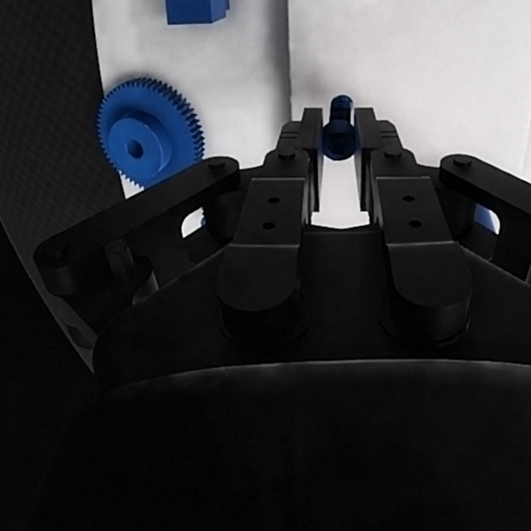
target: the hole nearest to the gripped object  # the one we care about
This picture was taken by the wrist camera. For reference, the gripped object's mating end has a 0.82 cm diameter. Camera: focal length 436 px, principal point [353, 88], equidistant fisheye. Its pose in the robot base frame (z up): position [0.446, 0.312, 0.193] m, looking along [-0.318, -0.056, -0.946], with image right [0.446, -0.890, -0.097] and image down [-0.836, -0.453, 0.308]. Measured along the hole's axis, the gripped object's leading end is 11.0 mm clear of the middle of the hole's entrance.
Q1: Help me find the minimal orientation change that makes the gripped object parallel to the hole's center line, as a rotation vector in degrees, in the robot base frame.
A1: [-10, 9, 0]

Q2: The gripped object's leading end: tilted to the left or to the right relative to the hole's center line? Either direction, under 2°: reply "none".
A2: left

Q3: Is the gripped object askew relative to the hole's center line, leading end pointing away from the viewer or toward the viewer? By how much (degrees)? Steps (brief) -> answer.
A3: If it were straight, the gripped object would be seen about 21° from end-on
It's seen about 32° from end-on
Its back end leans 32 - 21 = 11° away from the viewer, so its leading end points toward the viewer
Final answer: 11° toward

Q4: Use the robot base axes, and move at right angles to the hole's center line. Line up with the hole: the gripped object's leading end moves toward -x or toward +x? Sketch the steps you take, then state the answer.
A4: Move to the right ≈ 0.9 mm, along [0.13, -0.99, 0.00]
Move away from the viewer ≈ 4.4 mm, along [-0.99, -0.13, 0.00]
x: 0.9 × 0.13 + 4.4 × -0.99 = -4.2 mm
Final answer: -x

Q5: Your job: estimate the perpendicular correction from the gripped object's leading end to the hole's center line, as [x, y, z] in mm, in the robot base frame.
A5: [-4.3, -1.5, 0.0]

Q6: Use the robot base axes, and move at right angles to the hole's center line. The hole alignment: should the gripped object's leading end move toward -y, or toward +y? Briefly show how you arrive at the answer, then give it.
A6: Move to the right ≈ 0.9 mm, along [0.13, -0.99, 0.00]
Move away from the viewer ≈ 4.4 mm, along [-0.99, -0.13, 0.00]
y: 0.9 × -0.99 + 4.4 × -0.13 = -1.5 mm
Final answer: -y

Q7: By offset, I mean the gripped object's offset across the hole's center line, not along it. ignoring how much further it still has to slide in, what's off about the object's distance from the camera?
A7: it's too close

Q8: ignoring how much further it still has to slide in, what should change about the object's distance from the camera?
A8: make it farther

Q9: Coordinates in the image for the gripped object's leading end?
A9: [340, 103]

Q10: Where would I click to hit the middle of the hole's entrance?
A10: [342, 104]

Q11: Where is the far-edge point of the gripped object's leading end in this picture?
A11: [337, 112]

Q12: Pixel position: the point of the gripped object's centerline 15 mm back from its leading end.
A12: [339, 125]

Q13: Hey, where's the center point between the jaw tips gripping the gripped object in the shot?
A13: [338, 139]

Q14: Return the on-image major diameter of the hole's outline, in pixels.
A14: 21

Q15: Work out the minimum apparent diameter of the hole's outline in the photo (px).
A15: 19

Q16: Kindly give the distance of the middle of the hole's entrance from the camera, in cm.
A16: 18.6 cm

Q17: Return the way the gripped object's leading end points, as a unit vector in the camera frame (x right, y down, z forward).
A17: [0.01, -0.50, 0.86]

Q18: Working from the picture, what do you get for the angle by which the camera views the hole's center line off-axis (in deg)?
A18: 21

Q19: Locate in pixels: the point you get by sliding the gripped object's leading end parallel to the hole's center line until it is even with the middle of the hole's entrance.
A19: [344, 94]

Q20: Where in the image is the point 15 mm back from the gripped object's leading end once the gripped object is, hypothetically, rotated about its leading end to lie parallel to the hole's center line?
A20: [335, 117]

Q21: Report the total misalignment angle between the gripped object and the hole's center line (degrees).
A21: 13
